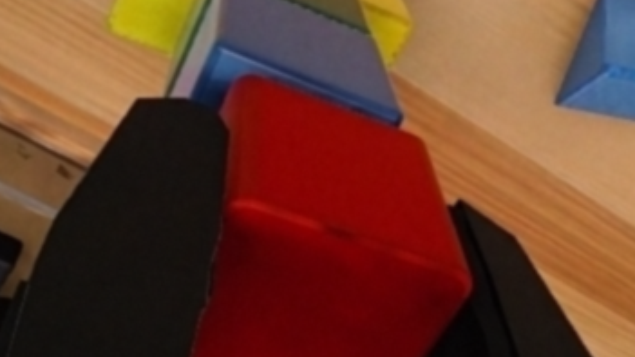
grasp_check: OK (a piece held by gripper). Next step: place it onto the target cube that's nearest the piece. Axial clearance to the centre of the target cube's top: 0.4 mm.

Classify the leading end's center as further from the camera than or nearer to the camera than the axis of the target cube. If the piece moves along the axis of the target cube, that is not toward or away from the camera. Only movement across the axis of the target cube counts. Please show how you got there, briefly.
Leading end at [296, 185], target cube at [272, 164]
Gap along the axis ≈ 0.4 mm
Pushed straight on, it lands at [296, 184]
Its miss has a component of 21.4 px further from the camera
Scale that way ≈ 5.97 px/mm
Offset = 21.4 / 5.97 = 3.6 mm
=> Further

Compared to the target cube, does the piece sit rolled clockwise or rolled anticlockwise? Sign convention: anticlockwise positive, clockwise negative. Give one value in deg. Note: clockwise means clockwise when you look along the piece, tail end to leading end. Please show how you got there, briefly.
Across its leading end, its midline runs from [200, 151] to [387, 217]
Matched to the target cube, that would run from [200, 150] to [386, 218]
So it's rolled about 1° anticlockwise
=> +1

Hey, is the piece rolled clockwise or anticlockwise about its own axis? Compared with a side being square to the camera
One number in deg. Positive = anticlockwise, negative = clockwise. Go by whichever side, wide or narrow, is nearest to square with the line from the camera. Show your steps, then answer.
Across its leading end, its midline runs from [200, 151] to [387, 217]
Square to the camera, that would run from [194, 192] to [398, 179]
So it's rolled about 27° clockwise
=> -27

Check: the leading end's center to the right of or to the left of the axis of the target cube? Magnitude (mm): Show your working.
Leading end at [296, 185], target cube at [272, 164]
Gap along the axis ≈ 0.4 mm
Pushed straight on, it lands at [296, 184]
Its miss has a component of 23.3 px to the right
Scale that way ≈ 6.97 px/mm
Offset = 23.3 / 6.97 = 3.3 mm
=> Right, 3.3 mm

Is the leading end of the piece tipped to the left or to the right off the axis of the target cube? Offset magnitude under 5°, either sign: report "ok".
ok

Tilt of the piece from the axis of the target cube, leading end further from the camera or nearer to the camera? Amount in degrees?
Nearer, 1°

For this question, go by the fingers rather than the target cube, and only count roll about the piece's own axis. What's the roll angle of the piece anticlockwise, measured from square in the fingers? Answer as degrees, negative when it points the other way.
+1

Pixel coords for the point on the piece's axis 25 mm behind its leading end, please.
[304, 304]

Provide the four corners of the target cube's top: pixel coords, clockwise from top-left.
[214, 38], [409, 117], [321, 270], [139, 209]

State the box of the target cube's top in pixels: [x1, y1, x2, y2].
[139, 38, 409, 270]

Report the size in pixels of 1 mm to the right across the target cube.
7.0

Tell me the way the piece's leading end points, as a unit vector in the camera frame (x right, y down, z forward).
[-0.05, -0.47, 0.88]

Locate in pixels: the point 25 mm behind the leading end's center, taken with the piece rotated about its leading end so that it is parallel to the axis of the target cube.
[305, 301]
